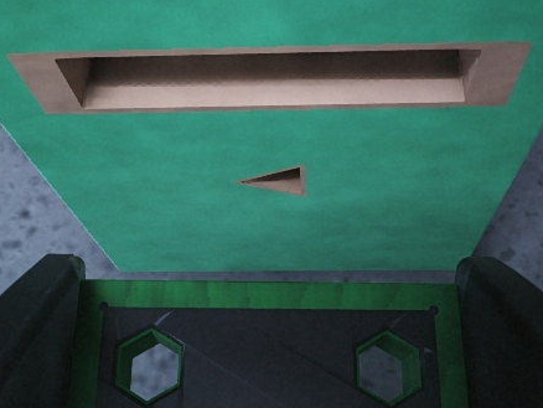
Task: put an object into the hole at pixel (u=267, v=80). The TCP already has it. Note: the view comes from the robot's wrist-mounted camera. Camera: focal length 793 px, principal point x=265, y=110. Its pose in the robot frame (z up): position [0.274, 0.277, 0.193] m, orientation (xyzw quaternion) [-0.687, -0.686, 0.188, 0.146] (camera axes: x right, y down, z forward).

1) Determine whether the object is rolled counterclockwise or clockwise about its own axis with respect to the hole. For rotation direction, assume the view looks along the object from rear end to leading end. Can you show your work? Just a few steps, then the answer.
Across its leading end, its midline runs from x=87, y=288 to x=448, y=292
Matched to the hole, that would run from x=91, y=291 to x=450, y=289
So it's rolled about 5° clockwise
Answer: clockwise
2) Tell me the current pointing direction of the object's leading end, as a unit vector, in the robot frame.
[-1.00, 0.00, 0.05]
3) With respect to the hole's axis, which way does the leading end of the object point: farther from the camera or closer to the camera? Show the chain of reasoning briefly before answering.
If it were straight, the object would be seen about 75° from end-on
It's seen about 78° from end-on
Its rear end leans 78 - 75 = 3° farther from the camera, so its leading end points closer to the camera
Answer: closer
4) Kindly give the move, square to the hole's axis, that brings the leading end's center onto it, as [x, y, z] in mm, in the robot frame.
[0.0, 1.0, 25.2]
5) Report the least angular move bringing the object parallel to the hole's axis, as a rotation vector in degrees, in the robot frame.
[0, -3, 0]
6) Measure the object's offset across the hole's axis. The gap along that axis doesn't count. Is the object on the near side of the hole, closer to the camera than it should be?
No
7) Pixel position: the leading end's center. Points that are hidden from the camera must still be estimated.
x=268, y=290
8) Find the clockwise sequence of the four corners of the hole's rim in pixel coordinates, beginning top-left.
x=53, y=58, x=482, y=48, x=464, y=101, x=82, y=109
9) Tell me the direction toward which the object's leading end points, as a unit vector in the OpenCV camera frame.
[0.01, -0.91, 0.41]
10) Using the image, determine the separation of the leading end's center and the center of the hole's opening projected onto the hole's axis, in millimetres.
23.1 mm
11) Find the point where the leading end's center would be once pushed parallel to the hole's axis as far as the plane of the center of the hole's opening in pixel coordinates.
x=269, y=154
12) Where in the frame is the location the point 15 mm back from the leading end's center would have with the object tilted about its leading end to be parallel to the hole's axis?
x=267, y=392
